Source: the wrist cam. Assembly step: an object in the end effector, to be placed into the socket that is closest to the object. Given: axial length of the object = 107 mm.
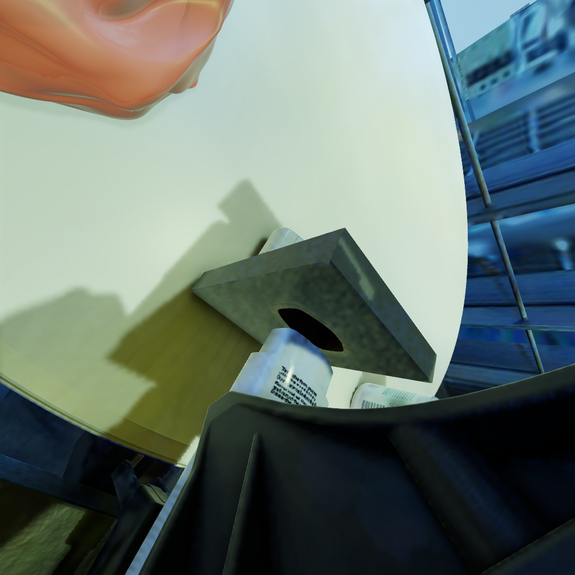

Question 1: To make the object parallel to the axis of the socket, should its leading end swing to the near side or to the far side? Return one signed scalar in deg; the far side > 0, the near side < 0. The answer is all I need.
-9

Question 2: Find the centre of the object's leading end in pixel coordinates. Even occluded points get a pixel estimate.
(302, 352)

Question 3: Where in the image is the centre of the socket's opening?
(311, 331)

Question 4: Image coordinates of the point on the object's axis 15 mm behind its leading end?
(291, 379)

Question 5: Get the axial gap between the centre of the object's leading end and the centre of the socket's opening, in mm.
12.4

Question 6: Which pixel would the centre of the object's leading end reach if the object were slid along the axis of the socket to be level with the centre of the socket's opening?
(311, 331)

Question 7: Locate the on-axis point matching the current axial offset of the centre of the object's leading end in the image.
(302, 352)

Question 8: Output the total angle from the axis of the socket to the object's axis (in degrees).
9
